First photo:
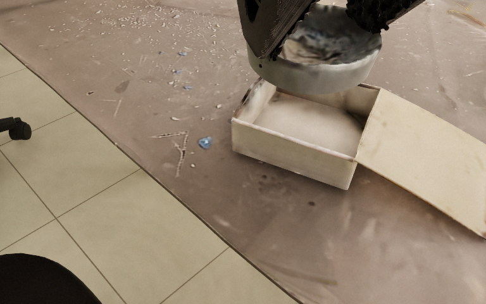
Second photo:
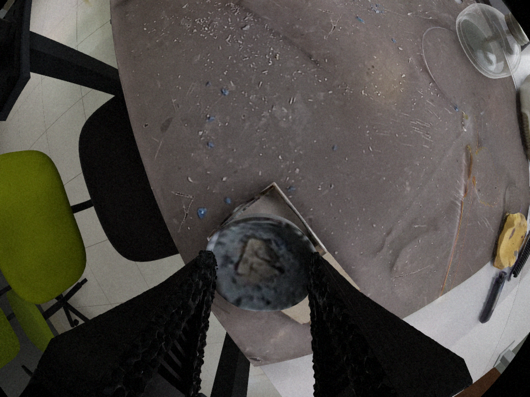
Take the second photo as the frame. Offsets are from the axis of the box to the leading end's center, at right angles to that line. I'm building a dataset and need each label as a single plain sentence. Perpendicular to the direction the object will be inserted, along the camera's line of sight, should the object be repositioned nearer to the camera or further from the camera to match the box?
It should be repositioned further from the camera.

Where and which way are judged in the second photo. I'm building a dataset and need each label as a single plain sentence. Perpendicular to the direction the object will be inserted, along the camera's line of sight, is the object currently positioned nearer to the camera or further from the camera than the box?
It is positioned nearer to the camera.

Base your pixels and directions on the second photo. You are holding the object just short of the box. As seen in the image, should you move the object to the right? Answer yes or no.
Yes
